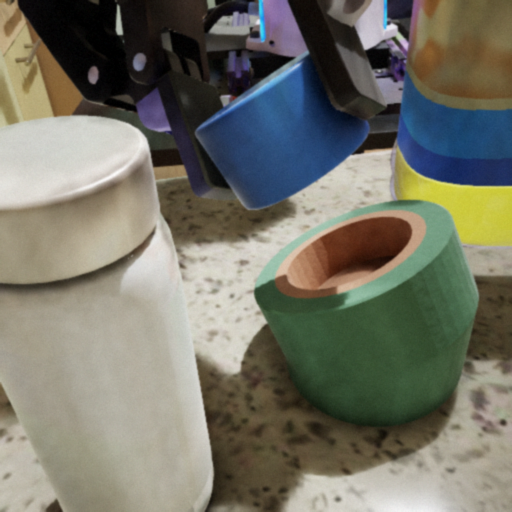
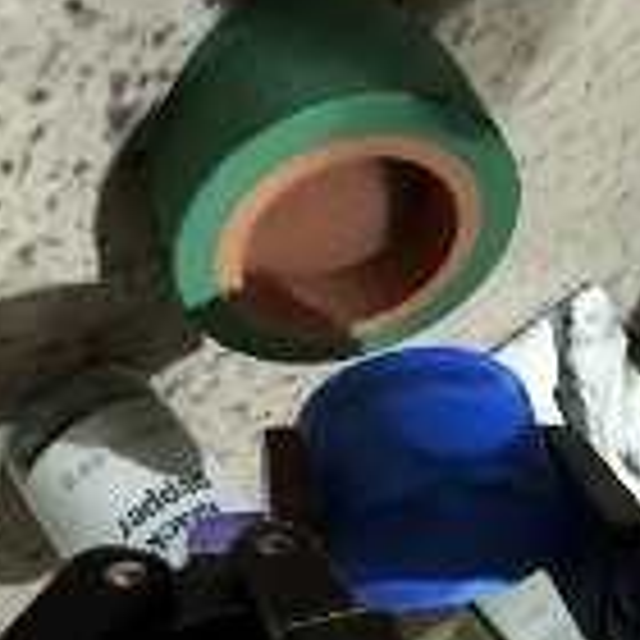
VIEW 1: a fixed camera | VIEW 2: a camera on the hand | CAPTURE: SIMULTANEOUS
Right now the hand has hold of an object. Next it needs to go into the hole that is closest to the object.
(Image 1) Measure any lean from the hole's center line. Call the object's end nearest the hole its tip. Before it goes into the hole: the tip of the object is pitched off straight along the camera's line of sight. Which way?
Toward the lens
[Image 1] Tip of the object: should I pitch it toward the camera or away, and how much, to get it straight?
Away, 2°
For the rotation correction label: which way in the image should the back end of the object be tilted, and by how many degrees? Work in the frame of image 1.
Right, 8°
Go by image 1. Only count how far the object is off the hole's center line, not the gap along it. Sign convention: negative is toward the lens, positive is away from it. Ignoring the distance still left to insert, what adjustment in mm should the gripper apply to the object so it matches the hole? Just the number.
10.9
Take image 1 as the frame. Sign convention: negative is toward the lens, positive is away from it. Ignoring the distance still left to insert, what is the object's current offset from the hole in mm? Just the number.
-10.9
